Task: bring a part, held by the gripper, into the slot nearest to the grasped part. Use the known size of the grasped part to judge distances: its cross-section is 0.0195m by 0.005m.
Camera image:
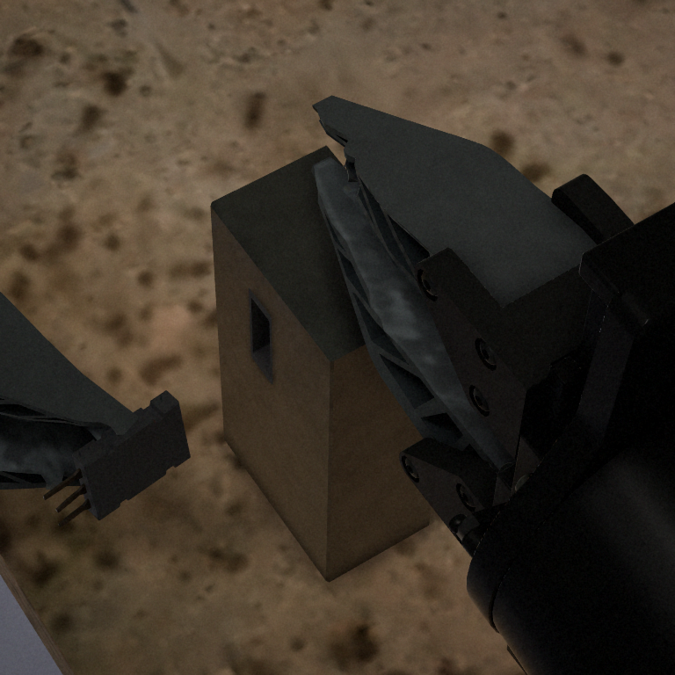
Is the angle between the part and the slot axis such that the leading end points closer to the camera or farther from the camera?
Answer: Farther
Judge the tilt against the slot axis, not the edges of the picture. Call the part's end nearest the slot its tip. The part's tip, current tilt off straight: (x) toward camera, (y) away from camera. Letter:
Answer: y
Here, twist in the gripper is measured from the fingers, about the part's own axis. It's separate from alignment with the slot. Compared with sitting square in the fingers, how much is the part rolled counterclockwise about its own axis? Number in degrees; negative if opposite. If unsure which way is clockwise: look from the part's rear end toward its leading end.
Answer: 12
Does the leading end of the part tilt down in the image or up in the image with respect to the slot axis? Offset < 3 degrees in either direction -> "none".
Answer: Up
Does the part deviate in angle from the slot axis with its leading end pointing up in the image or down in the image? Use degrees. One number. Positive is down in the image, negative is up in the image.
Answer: -6
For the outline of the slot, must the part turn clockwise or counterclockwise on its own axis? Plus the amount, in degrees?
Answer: 9 degrees clockwise
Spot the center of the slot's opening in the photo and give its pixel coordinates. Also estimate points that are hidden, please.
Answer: (260, 337)
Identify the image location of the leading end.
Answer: (178, 424)
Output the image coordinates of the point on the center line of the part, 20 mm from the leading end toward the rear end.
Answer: (106, 474)
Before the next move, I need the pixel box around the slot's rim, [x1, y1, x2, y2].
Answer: [250, 297, 270, 376]
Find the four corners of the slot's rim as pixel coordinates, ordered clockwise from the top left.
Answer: (250, 297), (269, 321), (270, 376), (252, 352)
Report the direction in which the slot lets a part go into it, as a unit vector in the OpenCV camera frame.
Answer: [0.84, -0.44, 0.31]
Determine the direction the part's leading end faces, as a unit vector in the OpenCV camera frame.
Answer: [0.76, -0.53, 0.38]
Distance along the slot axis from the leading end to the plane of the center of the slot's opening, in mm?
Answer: 25.2 mm
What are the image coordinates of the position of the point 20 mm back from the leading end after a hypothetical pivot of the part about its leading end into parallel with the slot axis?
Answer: (99, 466)
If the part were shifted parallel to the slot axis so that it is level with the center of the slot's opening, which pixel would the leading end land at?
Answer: (276, 372)
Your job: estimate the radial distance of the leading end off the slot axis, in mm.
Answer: 8.8
